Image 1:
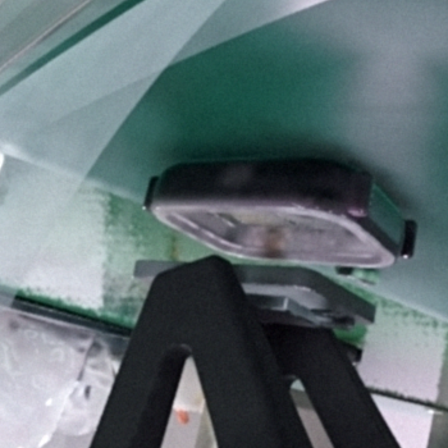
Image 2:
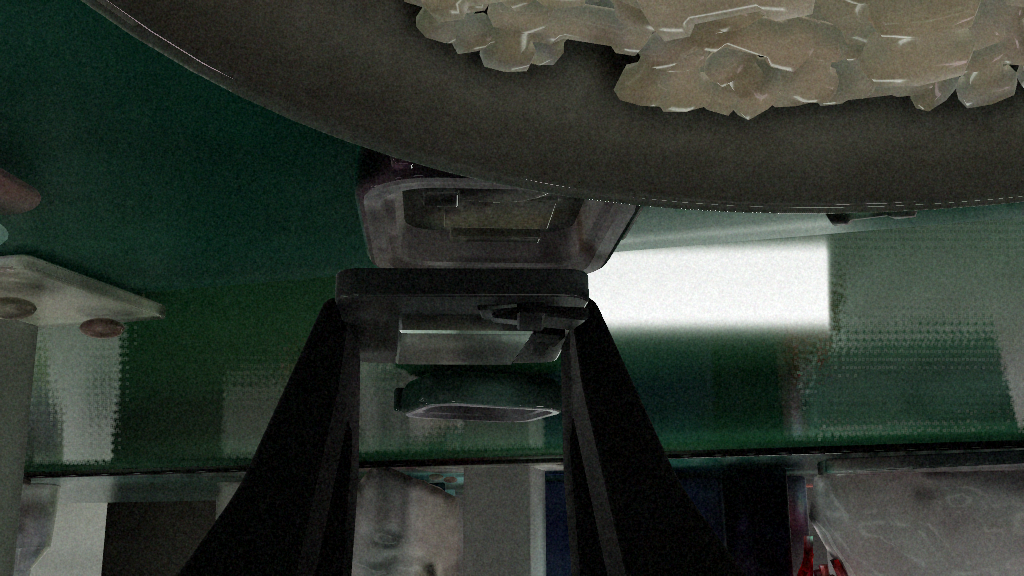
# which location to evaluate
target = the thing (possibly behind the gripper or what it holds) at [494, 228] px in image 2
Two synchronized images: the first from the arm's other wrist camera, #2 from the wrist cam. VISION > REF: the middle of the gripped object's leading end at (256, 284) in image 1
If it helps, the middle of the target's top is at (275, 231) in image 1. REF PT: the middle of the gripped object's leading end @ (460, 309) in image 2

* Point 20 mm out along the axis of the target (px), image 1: (253, 332)
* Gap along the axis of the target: 11.6 mm
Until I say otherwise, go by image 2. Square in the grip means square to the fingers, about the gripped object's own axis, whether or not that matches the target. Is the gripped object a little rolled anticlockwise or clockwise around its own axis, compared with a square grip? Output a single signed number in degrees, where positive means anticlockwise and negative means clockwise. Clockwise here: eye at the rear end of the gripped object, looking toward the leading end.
-1
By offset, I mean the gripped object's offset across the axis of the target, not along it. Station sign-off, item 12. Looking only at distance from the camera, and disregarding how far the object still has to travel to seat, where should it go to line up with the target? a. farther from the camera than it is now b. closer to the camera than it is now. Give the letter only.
a
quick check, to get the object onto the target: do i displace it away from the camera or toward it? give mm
away from the camera, 1.6 mm
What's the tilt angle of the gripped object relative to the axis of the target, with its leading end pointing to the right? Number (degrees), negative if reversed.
-1
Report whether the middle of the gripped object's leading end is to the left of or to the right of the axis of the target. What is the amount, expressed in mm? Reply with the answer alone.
Left, 4.5 mm
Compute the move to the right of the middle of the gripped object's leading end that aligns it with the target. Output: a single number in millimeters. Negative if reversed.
4.5
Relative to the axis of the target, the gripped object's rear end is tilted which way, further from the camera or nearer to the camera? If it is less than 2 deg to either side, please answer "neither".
neither
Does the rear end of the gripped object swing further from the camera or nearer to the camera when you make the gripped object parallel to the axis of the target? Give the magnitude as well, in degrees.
Further, 1 deg
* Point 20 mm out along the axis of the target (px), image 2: (495, 375)
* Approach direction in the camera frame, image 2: [-0.01, -0.97, 0.25]
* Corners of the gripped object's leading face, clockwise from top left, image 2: (333, 267), (591, 268), (555, 341), (358, 341)
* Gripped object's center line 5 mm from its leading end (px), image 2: (460, 347)
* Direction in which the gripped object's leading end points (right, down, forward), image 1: [0.19, -0.97, 0.18]
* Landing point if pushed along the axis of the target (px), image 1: (269, 224)
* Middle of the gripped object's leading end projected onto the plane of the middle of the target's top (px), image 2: (460, 224)
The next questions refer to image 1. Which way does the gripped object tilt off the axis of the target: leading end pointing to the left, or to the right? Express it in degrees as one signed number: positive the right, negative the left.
-1
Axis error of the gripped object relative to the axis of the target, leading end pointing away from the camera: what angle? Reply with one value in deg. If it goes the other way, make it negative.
0
